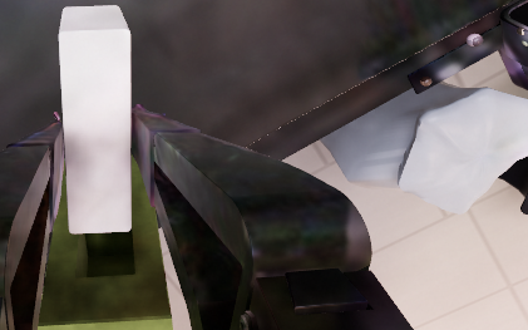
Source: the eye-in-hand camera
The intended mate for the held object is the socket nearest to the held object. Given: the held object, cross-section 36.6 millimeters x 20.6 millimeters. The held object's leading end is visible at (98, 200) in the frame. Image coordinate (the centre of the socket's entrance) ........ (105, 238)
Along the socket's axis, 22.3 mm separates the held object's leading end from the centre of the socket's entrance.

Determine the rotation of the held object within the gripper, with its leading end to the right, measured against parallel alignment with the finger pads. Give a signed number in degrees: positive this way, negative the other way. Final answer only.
1
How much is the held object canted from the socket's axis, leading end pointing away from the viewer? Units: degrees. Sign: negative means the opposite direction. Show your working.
If it were straight, the held object would be seen about 54° from end-on
It's seen about 55° from end-on
Its rear end leans 55 - 54 = 1° away from the viewer, so its leading end points toward the viewer
So: -1
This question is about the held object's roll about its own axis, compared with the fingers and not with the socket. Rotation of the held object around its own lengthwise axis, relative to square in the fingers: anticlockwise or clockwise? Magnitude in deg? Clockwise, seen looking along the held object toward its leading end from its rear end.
clockwise, 2 deg
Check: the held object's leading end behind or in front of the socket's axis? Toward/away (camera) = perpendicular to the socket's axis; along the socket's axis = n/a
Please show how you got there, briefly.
Leading end at (98, 200), socket at (105, 238)
Gap along the axis ≈ 22.3 mm
Pushed straight in, it lands at (104, 249)
Its miss has a component of 10.1 px toward the viewer
Scale that way ≈ 1.85 px/mm
Offset = 10.1 / 1.85 = 5.5 mm
So: in front
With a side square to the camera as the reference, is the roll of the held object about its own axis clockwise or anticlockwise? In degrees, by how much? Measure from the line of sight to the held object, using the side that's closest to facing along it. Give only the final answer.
anticlockwise, 1 deg
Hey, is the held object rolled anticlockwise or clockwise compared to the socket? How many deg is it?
anticlockwise, 4 deg
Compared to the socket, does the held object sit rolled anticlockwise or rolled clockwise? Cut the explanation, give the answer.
anticlockwise
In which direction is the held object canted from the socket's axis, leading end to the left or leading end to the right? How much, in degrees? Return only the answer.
left, 5 deg
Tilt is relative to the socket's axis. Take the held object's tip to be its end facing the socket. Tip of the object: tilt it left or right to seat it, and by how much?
Right by 5°
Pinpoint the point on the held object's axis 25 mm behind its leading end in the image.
(96, 138)
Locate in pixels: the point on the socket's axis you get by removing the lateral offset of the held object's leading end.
(99, 190)
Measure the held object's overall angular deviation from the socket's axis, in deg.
5 deg
